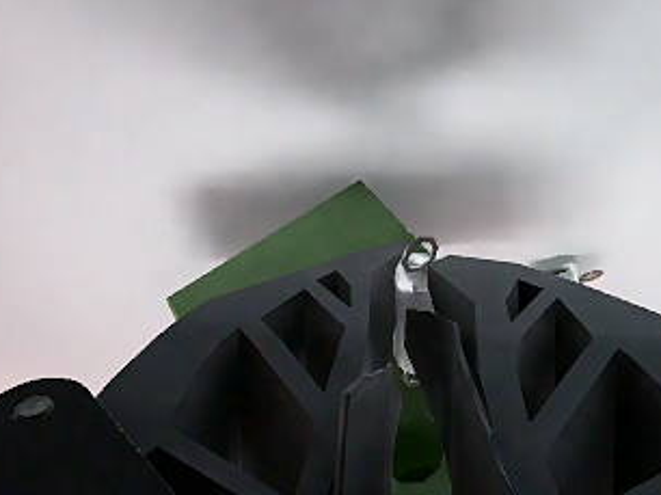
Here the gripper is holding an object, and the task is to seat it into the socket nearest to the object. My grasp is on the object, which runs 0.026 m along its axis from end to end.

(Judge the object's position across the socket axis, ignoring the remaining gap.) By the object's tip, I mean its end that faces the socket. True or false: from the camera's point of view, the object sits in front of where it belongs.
False

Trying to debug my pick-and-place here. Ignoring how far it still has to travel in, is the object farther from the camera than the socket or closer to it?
Farther

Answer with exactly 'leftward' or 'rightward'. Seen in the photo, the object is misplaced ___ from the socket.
rightward

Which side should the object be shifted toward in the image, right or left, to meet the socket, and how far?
Left, 3 mm

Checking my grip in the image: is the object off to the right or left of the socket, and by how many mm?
Right, 3 mm

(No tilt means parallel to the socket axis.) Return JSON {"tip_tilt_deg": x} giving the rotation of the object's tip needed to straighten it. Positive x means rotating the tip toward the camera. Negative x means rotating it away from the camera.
{"tip_tilt_deg": -11}

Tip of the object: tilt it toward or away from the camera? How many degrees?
Away, 11°

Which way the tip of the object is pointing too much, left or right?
It points too much to the left.
